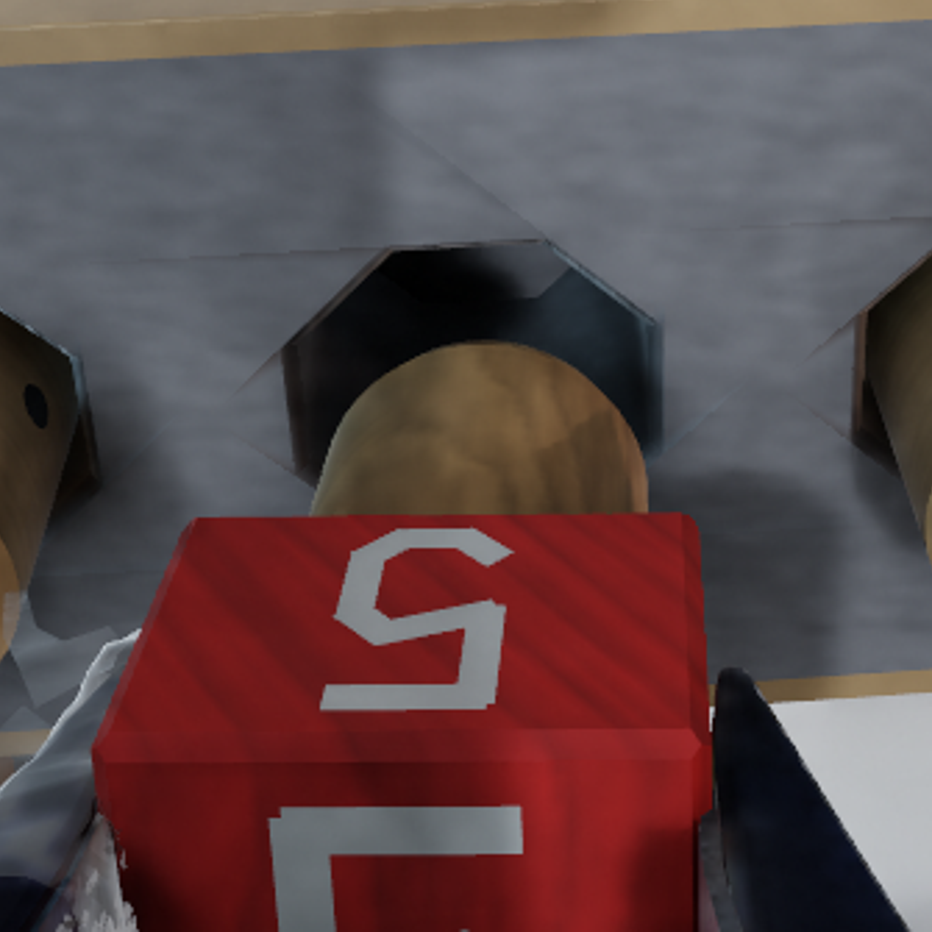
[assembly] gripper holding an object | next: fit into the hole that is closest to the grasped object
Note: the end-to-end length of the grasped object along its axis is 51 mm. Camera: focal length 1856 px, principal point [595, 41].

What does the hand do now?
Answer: Tilt the object's rear end 5 degrees to the right and 8 degrees further from the camera, pivoting on its leading end. Move the object 2.4 mm nearer to the camera. Then guide it straight in.
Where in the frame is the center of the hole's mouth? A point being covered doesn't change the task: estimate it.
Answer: [476, 402]
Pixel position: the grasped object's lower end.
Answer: [489, 464]
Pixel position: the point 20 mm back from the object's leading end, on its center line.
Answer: [467, 622]
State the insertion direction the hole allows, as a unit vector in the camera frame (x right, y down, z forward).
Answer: [-0.07, -0.44, 0.90]
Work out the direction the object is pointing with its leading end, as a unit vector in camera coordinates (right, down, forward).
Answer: [0.02, -0.30, 0.95]
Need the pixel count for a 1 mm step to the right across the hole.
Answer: 12.9
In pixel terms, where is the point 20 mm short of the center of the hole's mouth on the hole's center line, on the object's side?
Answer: [479, 582]
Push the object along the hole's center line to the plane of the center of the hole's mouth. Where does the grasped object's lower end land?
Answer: [489, 427]
